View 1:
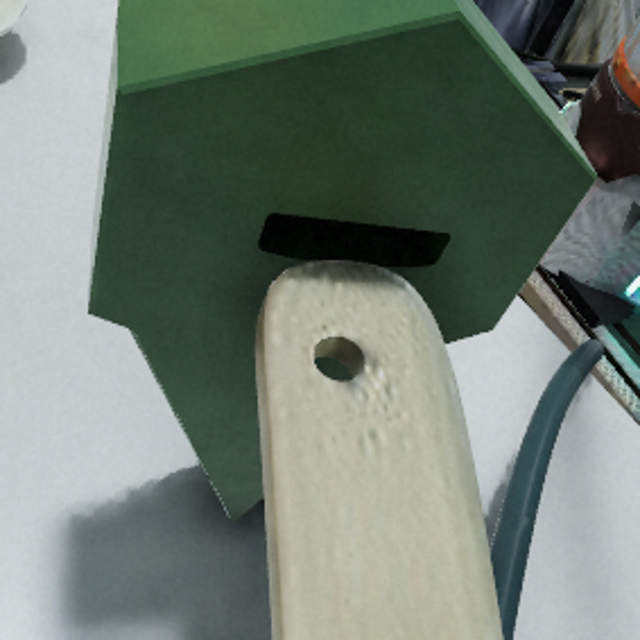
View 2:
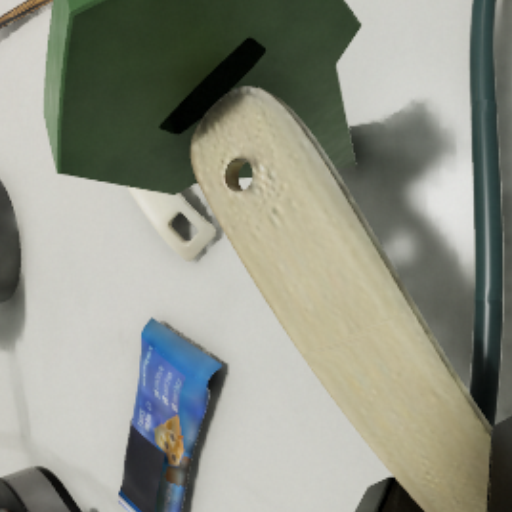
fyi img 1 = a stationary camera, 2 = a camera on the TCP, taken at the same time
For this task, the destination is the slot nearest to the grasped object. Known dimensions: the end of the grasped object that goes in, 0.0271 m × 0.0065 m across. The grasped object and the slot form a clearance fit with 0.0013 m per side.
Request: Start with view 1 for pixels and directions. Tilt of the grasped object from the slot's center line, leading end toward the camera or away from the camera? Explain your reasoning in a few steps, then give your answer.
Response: If it were straight, the grasped object would be seen about 49° from end-on
It's seen about 54° from end-on
Its tail end leans 54 - 49 = 5° away from the camera, so its leading end points toward the camera
So: toward

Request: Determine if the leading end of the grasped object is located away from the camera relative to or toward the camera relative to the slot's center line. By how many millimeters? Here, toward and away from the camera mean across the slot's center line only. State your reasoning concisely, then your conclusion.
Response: View 1: leading end at (343, 269), slot at (357, 244)
View 2: leading end at (221, 104), slot at (212, 89)
Let g be the gap along the axis, d the offset away from view 1's camera, and s the offset to the right in view 1
s ≈ -3.1 mm
In view 1 it looks 3.3 mm out along the axis: 0.74 g + 0.68 d + 0.01 s = 3.3
In view 2 it looks 0.0 mm across the axis (right is positive): 0.75 d + 0.66 s = 0.0
Solving: g = 2.0 mm, d = 2.7 mm
So: away, 2.7 mm
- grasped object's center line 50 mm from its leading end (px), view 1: (389, 605)
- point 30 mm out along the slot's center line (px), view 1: (400, 407)
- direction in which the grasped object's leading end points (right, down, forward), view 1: [-0.23, -0.81, 0.55]
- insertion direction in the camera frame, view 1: [-0.31, -0.74, 0.59]
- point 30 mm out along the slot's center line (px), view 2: (272, 193)
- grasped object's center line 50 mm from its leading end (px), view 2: (335, 292)
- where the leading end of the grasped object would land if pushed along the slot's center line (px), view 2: (217, 98)
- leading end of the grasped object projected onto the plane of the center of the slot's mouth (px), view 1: (341, 260)
